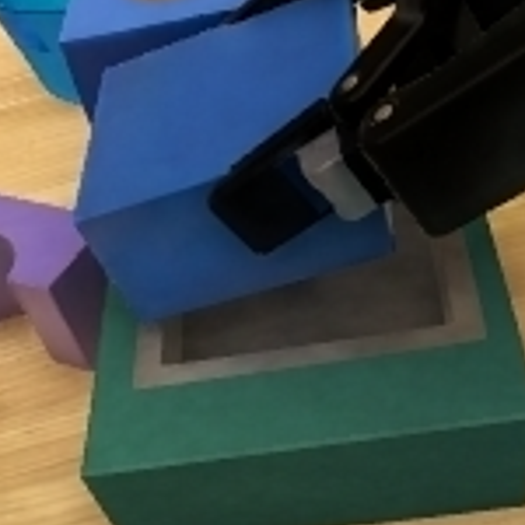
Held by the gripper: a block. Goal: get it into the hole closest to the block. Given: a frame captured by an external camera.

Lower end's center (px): [263, 209]
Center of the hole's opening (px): [298, 250]
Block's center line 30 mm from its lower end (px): [224, 119]
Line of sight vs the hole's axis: 52.3°
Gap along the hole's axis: 6.6 mm
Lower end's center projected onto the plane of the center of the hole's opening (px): [267, 227]
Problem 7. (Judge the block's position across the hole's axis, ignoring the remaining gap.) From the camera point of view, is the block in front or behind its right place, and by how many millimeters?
Behind, 14.1 mm
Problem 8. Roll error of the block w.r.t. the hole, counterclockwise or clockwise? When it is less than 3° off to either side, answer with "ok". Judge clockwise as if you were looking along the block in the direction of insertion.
ok
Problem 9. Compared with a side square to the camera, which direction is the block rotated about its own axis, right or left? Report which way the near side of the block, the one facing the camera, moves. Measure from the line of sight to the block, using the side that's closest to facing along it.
Left
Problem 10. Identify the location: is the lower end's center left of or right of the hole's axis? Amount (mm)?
Left, 7.9 mm
